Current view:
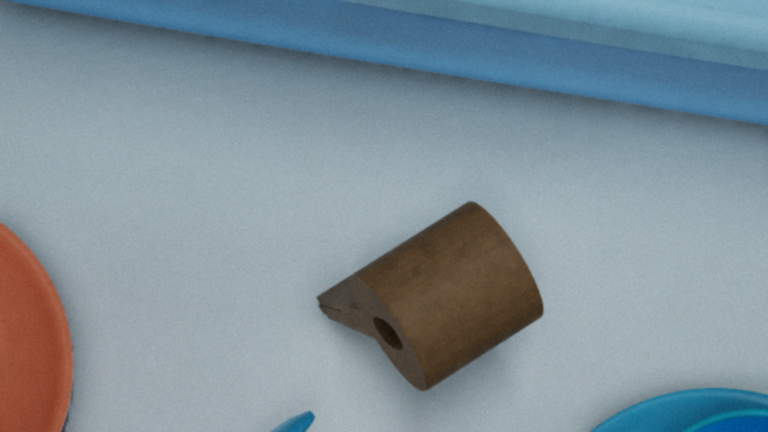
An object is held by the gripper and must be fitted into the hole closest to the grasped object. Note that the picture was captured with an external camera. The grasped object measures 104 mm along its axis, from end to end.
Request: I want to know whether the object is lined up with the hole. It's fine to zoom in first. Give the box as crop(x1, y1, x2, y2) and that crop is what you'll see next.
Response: crop(260, 232, 460, 432)
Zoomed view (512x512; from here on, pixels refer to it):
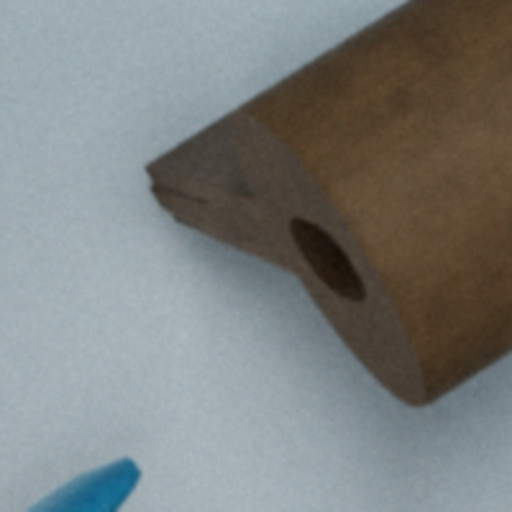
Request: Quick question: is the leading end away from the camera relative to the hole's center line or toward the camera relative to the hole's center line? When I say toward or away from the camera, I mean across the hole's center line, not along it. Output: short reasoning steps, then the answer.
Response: Leading end at (132, 466), hole at (327, 259)
Gap along the axis ≈ 26.4 mm
Pushed straight in, it lands at (375, 312)
Its miss has a component of 12.1 px toward the camera
Scale that way ≈ 2.21 px/mm
Offset = 12.1 / 2.21 = 5.5 mm
So: Toward
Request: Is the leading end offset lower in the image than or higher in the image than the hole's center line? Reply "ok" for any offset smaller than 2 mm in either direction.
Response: Lower
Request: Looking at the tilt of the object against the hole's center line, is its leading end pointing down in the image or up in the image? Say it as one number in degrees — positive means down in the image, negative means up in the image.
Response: -3
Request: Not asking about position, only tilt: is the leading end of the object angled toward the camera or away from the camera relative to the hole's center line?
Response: Away
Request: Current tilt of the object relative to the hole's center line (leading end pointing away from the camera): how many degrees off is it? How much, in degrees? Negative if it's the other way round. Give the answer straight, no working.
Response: 4
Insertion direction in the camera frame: [0.83, -0.52, 0.22]
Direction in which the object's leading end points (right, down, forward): [0.79, -0.54, 0.29]
